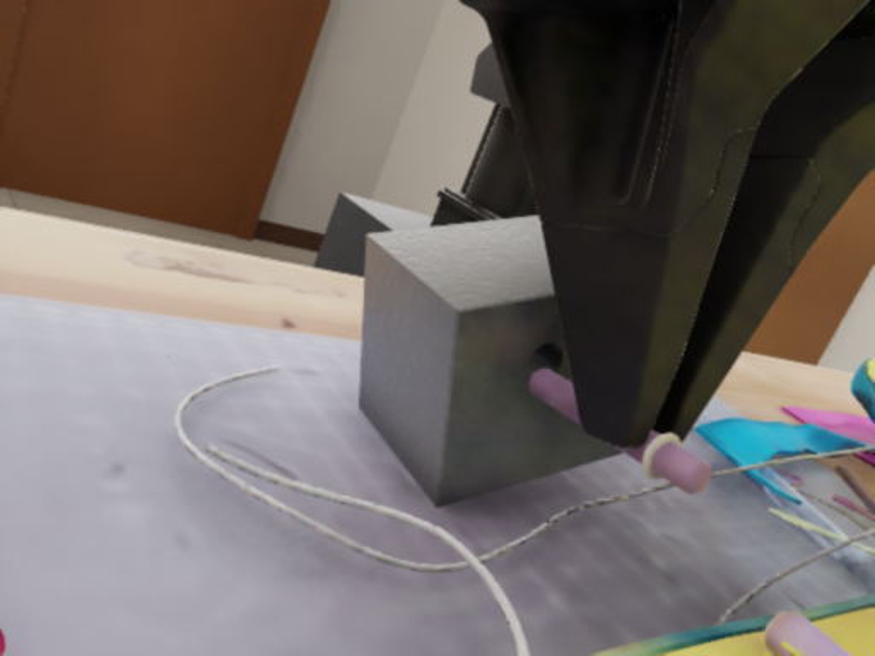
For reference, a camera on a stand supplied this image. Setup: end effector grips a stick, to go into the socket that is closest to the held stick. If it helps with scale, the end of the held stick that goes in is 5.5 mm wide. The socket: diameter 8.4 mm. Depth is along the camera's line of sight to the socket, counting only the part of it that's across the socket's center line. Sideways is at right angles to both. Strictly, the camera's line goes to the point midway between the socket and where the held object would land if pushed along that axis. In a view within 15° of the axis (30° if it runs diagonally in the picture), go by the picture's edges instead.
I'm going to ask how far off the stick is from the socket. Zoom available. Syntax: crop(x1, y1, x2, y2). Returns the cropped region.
crop(450, 300, 630, 480)
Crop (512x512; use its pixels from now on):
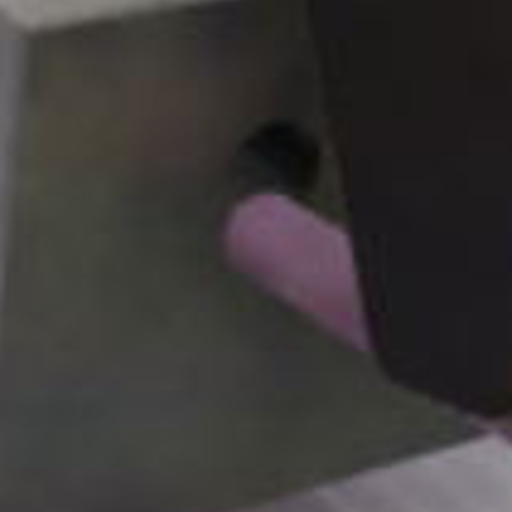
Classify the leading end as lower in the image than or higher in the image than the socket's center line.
Lower
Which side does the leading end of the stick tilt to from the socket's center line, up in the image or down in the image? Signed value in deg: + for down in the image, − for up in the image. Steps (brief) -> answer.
Leading end at [250, 226]
10 mm back along its center line: [346, 286]
If it were straight, that would be at [341, 303]
The difference has a component of 17.1 px up in the image
At about 15.84 px/mm, that's 17.1 / 15.84 = 1.1 mm
Its rear end leans asin(1.1 / 10) = 6° that way, so its leading end points down in the image
=> 6
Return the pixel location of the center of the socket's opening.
[271, 174]
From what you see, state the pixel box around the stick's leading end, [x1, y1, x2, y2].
[217, 188, 283, 264]
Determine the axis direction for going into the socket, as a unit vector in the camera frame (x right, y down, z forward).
[-0.48, -0.43, 0.76]
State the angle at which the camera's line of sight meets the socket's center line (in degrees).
48 deg
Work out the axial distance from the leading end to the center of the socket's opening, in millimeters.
4.4 mm
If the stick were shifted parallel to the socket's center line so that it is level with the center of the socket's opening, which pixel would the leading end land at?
[214, 195]
